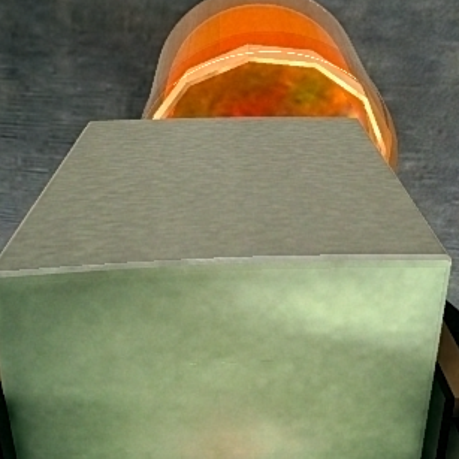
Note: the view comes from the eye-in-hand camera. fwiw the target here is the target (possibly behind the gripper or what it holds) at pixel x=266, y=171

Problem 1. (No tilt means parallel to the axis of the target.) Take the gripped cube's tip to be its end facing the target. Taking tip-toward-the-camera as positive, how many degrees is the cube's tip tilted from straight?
-9 degrees
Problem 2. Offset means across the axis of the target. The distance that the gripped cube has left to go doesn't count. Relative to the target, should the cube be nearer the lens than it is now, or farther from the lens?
Nearer
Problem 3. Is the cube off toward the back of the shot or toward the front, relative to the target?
Toward the back
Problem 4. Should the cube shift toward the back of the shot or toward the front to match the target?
Toward the front
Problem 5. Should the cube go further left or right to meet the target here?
right
